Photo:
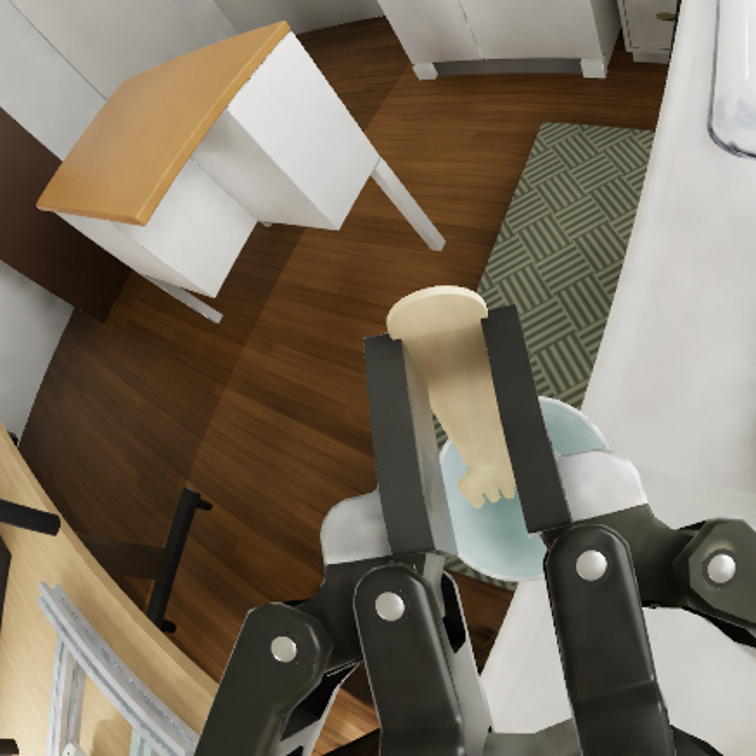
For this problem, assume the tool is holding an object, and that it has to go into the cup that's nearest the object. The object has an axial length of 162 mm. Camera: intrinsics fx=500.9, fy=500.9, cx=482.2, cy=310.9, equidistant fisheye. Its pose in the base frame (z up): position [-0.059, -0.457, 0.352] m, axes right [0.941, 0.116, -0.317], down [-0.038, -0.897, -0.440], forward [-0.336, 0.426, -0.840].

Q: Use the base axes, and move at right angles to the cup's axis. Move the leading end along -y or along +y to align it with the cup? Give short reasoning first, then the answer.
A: Move down in the image ≈ -8.5 mm, along [-0.30, -0.95, 0.00]
Move farther from the camera ≈ -3.5 mm, along [-0.95, 0.30, 0.00]
y: -8.5 × -0.95 + -3.5 × 0.3 = 7.0 mm
Answer: +y
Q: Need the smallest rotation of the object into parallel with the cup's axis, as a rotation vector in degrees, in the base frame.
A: [6, -12, 0]
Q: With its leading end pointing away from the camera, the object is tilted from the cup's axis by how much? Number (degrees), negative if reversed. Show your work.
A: Leading end at [502, 499]
50 mm back along its center line: [493, 473]
If it were straight, that would be at [463, 485]
The difference has a component of 20.9 px closer to the camera
At about 2.64 px/mm, that's 20.9 / 2.64 = 7.9 mm
Its rear end leans asin(7.9 / 50) = 9° that way, so its leading end points farther from the camera
Answer: 9
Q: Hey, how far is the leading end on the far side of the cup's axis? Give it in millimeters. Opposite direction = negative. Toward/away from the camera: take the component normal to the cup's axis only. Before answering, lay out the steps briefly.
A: Leading end at [502, 499], cup at [519, 486]
Gap along the axis ≈ 4.6 mm
Pushed straight in, it lands at [505, 500]
Its miss has a component of 7.3 px farther from the camera
Scale that way ≈ 2.1 px/mm
Offset = 7.3 / 2.1 = 3.5 mm
Answer: 3.5
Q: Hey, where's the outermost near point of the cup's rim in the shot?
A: [606, 518]
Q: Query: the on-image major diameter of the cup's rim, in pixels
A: 181
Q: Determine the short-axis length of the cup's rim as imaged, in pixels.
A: 173
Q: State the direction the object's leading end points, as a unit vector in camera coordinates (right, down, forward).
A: [0.11, 0.54, 0.84]
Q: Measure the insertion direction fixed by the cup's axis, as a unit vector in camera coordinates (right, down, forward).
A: [0.32, 0.44, 0.84]
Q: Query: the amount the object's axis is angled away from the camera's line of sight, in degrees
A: 12
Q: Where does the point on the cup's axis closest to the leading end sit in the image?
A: [517, 485]
